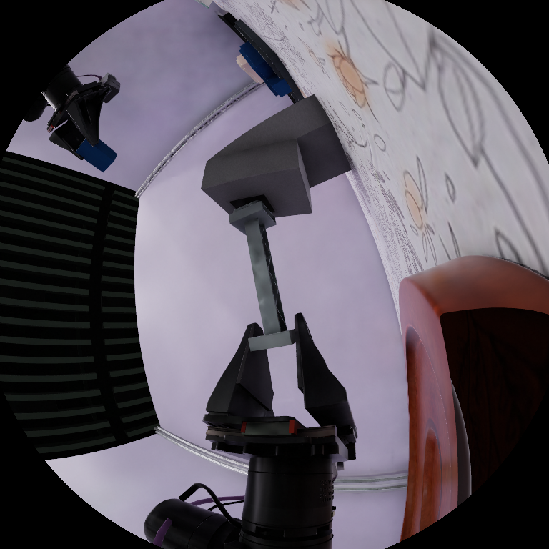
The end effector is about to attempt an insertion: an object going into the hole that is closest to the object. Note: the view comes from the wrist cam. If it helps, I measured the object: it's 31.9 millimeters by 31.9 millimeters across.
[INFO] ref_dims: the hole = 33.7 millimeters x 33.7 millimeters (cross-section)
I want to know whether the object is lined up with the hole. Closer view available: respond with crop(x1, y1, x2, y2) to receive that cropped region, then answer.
crop(150, 150, 350, 350)
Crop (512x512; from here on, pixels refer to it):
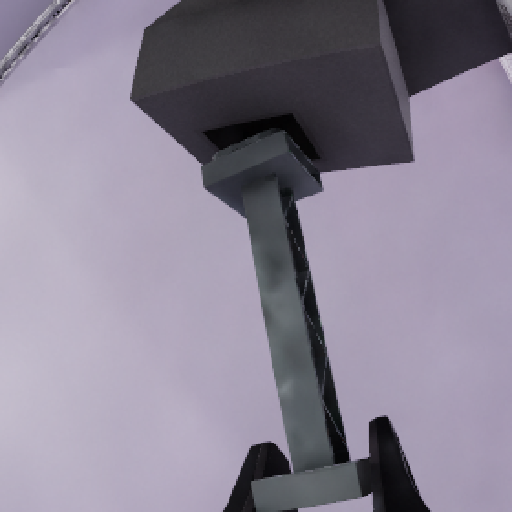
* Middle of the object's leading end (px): [260, 157]
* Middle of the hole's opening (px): [263, 145]
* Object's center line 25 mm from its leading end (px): [271, 216]
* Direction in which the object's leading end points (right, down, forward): [-0.20, -0.94, 0.27]
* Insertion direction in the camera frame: [0.00, -0.98, 0.19]
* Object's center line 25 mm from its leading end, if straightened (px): [257, 220]
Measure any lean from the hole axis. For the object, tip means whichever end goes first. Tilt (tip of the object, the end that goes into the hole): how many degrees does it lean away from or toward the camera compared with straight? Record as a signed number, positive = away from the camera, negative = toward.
6°
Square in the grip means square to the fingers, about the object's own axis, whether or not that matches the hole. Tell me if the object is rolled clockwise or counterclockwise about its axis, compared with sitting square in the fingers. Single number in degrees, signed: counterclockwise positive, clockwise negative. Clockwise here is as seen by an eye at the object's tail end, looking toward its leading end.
2
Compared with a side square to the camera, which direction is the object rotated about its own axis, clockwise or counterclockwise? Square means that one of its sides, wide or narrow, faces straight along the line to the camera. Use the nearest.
Counterclockwise
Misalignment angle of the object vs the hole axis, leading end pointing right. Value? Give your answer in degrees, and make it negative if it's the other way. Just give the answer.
-11
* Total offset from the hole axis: 1.2 mm
